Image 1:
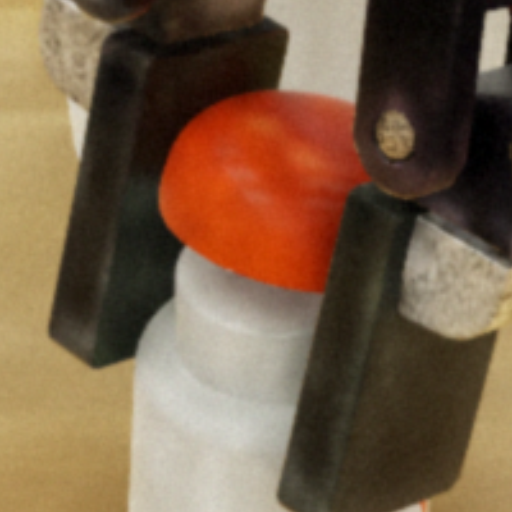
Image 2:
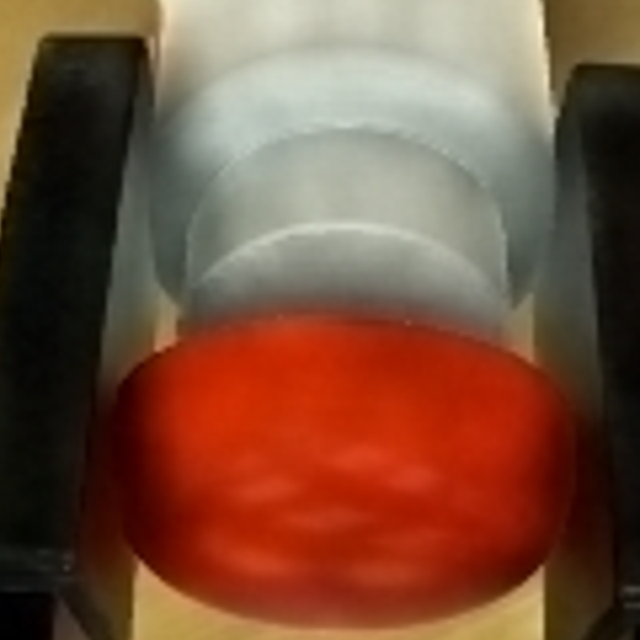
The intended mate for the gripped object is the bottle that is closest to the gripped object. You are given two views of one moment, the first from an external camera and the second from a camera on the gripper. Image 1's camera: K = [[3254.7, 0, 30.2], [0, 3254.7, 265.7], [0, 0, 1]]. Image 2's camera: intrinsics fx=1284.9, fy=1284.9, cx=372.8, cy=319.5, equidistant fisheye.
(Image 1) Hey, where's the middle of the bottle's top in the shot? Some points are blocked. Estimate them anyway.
[281, 266]
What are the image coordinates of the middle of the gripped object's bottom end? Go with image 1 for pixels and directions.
[298, 226]
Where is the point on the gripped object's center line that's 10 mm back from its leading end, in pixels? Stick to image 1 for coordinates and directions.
[316, 140]
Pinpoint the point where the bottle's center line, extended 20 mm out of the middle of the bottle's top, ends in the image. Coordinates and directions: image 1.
[283, 107]
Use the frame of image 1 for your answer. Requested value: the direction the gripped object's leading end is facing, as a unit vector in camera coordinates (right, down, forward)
[-0.15, 0.87, 0.47]
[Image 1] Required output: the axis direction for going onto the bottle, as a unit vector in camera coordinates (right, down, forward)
[0.04, 0.80, 0.60]
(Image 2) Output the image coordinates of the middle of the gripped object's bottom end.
[342, 426]
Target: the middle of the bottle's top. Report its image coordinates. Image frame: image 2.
[344, 354]
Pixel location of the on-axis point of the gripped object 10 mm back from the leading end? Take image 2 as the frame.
[338, 574]
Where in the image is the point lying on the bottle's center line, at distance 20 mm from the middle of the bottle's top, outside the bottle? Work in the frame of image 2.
[342, 624]
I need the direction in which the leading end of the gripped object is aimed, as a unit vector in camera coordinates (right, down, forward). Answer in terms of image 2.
[0.02, -0.87, 0.49]
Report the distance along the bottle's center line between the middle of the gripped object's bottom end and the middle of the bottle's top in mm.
4.0 mm
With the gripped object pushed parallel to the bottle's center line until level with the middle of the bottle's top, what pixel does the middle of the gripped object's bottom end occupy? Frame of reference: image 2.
[342, 378]
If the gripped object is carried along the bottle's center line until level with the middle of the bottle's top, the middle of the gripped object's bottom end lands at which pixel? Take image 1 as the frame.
[297, 257]
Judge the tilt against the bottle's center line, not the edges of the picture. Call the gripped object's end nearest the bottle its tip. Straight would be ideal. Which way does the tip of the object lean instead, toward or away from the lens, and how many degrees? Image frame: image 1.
Toward the lens, 9°
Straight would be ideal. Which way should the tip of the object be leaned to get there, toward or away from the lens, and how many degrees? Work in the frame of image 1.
Away from the lens, 9°
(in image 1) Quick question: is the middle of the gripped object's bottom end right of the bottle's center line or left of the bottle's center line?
Right
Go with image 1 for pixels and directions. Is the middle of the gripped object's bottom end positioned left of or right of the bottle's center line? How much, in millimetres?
1.7 mm right
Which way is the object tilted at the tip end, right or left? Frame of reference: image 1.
Left
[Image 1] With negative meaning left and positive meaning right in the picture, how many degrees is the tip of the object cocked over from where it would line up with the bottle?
-10°
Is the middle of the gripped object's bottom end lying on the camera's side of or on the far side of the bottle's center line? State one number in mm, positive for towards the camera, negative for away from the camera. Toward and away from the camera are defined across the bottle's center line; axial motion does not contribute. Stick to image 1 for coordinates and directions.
-1.7
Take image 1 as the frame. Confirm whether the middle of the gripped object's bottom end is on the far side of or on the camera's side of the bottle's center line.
Far side
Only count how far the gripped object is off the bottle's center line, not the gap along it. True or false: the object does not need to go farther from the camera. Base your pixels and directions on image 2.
True
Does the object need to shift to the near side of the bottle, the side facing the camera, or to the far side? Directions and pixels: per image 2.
near
